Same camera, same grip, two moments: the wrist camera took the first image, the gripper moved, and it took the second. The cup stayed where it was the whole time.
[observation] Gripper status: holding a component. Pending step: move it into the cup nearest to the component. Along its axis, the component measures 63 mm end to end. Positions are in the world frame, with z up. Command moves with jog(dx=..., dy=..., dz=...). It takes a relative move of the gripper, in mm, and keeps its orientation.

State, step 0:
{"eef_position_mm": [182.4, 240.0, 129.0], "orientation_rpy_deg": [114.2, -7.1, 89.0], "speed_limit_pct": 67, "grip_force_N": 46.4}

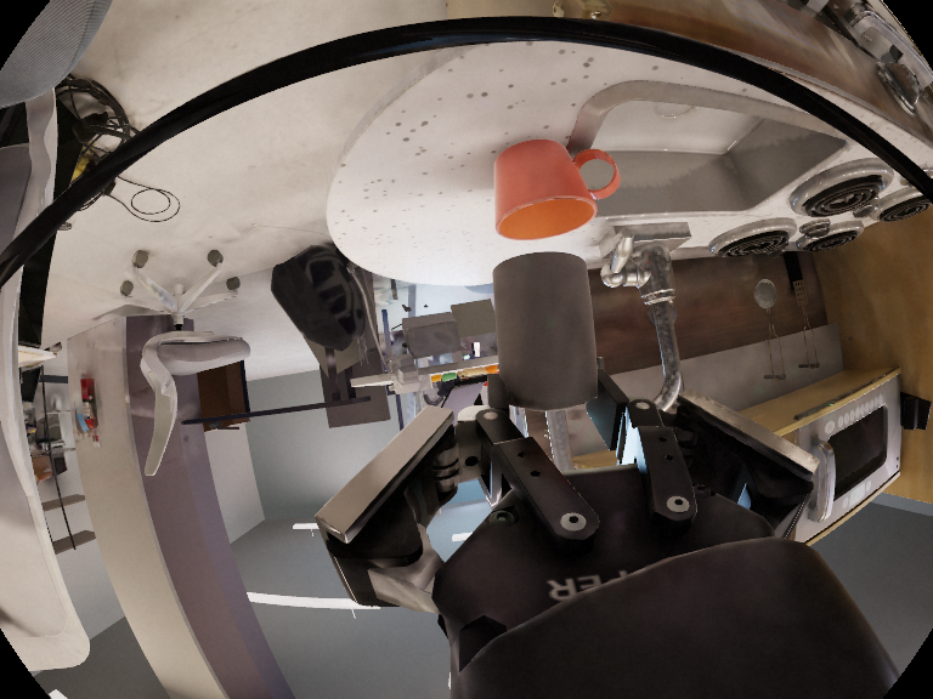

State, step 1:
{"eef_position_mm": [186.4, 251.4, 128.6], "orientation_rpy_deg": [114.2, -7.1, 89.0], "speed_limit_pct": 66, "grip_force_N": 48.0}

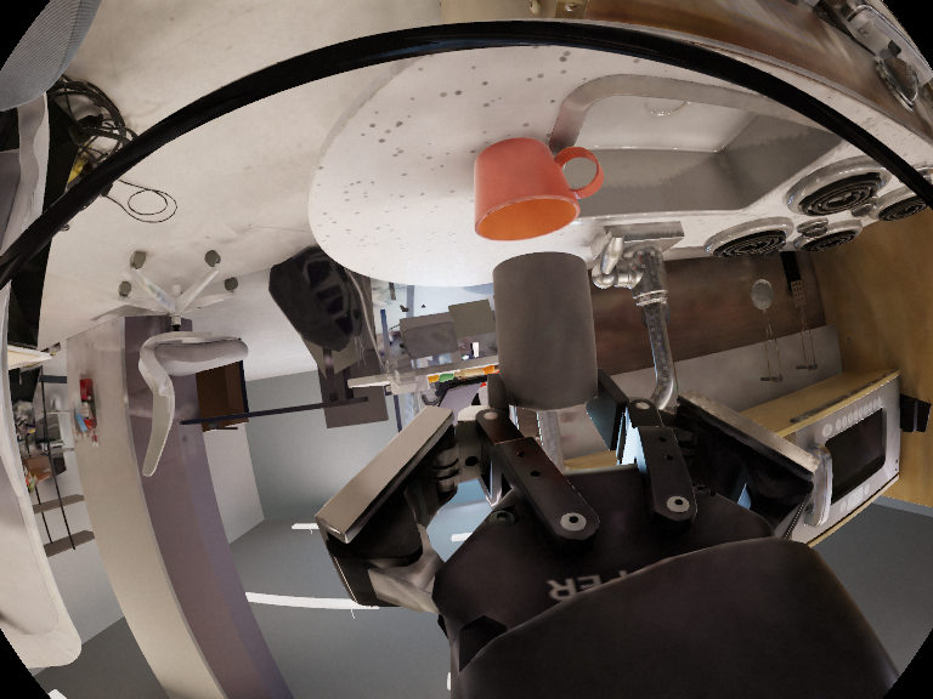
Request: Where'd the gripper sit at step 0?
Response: [182.4, 240.0, 129.0]

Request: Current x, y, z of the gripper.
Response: [186.4, 251.4, 128.6]
